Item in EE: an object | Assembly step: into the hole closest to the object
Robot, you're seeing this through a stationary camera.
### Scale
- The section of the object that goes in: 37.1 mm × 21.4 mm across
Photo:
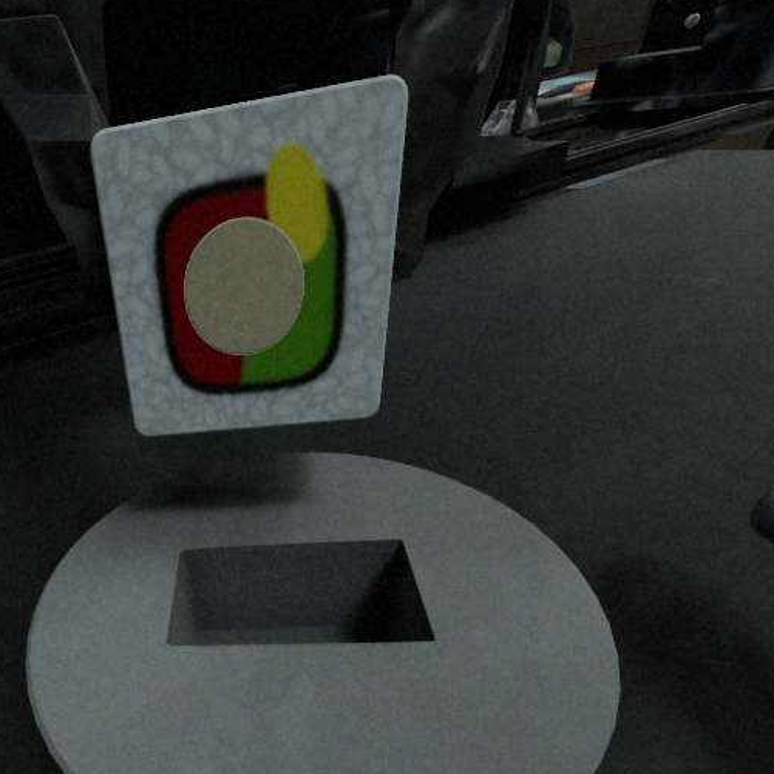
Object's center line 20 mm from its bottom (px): (246, 275)
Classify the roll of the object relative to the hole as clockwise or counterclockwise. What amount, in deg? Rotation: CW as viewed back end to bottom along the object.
Counterclockwise, 0.1°
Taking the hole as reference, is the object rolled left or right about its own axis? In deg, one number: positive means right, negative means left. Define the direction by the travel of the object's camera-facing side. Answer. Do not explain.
0.1
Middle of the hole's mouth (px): (291, 589)
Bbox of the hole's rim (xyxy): [165, 538, 435, 646]
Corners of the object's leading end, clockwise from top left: (157, 406), (355, 388), (378, 419), (136, 439)
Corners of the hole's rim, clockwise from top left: (180, 548), (401, 538), (435, 641), (165, 646)
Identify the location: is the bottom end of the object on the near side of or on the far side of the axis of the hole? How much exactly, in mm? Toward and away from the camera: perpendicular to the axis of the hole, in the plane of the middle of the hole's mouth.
Far side, 23.7 mm
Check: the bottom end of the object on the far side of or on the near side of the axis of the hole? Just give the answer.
Far side
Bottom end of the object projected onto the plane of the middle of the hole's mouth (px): (258, 504)
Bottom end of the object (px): (253, 412)
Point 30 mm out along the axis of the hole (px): (291, 411)
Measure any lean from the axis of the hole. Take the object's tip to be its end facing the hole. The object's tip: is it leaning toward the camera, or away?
toward
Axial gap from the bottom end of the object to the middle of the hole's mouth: 18.9 mm
